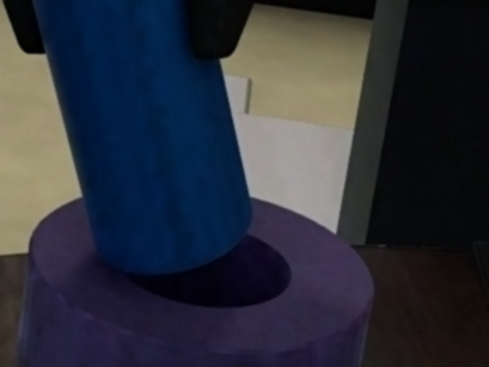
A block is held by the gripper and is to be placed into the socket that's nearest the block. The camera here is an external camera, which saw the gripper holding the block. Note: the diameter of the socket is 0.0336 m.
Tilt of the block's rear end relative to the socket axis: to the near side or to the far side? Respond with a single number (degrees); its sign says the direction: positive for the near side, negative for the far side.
7

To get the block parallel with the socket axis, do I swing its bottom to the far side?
no

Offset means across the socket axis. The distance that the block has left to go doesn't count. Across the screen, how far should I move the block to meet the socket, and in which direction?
5.9 mm to the right

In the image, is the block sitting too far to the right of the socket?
No

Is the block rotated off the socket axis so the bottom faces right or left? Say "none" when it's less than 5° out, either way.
right

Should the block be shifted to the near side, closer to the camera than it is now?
No

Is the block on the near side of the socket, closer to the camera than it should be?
Yes
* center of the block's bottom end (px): (174, 230)
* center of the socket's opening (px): (202, 263)
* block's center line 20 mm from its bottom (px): (152, 138)
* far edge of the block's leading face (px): (178, 187)
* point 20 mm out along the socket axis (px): (216, 166)
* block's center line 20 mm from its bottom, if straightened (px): (188, 132)
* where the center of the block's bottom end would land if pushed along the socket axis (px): (169, 262)
